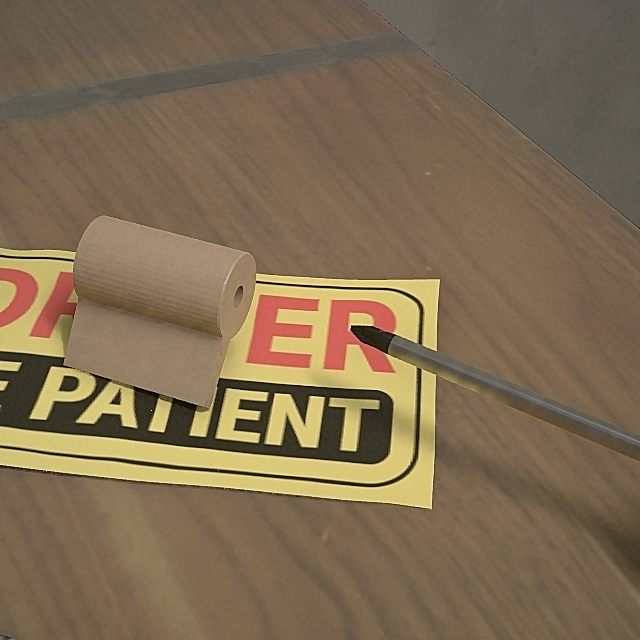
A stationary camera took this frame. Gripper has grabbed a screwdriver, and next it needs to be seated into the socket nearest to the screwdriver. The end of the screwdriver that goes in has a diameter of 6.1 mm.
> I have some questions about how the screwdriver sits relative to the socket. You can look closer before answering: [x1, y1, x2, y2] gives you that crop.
[190, 200, 470, 480]
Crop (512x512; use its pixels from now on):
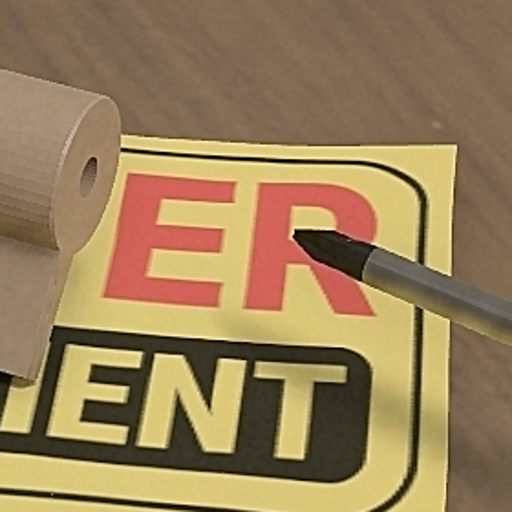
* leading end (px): (295, 233)
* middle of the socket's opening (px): (88, 177)
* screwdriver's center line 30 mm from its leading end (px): (464, 304)
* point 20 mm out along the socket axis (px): (206, 208)
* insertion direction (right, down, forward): [-0.93, -0.25, 0.27]
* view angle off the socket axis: 71 deg
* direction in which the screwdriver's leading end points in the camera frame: [-0.82, -0.35, 0.45]
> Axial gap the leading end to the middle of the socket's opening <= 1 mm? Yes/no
no
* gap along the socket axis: 34.7 mm
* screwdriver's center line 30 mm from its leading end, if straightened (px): (482, 283)
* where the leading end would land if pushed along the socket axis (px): (87, 177)
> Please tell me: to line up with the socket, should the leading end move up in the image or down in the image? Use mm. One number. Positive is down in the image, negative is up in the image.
-0.1
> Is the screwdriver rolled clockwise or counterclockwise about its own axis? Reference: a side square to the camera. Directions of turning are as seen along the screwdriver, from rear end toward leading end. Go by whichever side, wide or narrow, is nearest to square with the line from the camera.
counterclockwise
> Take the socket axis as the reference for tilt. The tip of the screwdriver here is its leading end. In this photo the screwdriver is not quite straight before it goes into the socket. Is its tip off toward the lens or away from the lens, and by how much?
Away from the lens, 11°
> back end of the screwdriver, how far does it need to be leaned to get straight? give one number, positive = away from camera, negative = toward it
+11°
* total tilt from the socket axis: 13 deg
